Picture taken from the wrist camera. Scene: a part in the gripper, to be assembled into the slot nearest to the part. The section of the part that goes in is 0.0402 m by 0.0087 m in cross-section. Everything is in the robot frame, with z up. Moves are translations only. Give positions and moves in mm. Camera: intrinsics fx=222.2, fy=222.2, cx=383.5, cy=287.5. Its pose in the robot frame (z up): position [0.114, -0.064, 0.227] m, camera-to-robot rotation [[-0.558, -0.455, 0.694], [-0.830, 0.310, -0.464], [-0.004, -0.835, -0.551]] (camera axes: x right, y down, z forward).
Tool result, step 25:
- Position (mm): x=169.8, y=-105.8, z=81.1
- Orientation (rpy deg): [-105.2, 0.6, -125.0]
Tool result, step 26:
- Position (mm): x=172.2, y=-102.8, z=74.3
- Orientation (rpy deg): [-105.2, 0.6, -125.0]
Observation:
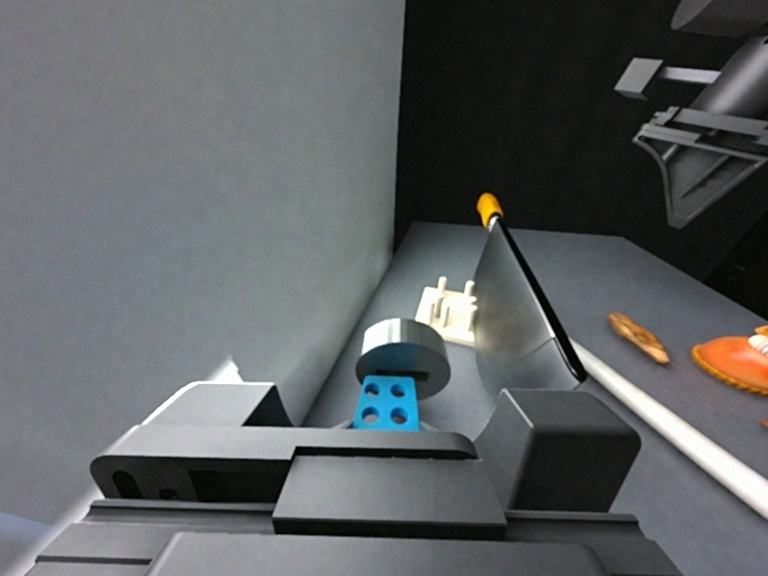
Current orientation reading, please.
[-105.2, 0.6, -125.0]
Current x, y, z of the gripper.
x=172.2, y=-102.8, z=74.3
